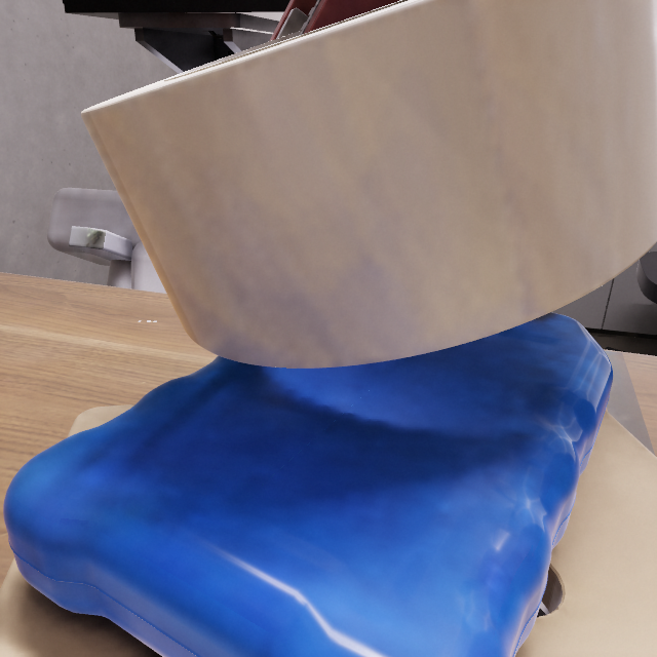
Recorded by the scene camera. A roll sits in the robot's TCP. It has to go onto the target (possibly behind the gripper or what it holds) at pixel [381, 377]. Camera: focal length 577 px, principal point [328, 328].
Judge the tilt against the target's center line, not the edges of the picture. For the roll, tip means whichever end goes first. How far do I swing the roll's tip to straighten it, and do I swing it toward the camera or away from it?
6.3°, toward the camera

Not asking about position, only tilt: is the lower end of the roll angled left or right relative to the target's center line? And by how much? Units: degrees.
17.2° right

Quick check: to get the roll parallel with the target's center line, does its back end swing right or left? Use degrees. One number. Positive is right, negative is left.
17.2

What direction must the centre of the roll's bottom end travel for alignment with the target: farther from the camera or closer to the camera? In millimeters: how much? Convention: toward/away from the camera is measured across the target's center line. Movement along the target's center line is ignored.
29 mm closer

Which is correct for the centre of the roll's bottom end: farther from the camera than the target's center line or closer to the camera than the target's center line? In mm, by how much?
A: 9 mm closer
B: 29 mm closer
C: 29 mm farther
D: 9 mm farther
C

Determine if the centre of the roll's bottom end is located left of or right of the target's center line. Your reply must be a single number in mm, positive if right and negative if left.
4

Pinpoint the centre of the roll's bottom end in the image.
[406, 228]

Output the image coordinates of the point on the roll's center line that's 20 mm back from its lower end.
[387, 149]

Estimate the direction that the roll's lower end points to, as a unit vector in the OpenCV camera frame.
[0.29, 0.84, 0.46]

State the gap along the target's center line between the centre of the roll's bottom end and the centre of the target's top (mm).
27

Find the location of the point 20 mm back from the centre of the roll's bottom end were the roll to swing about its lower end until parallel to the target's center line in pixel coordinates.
[413, 144]

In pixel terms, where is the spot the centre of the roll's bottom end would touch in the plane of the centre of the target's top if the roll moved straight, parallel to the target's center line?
[399, 325]
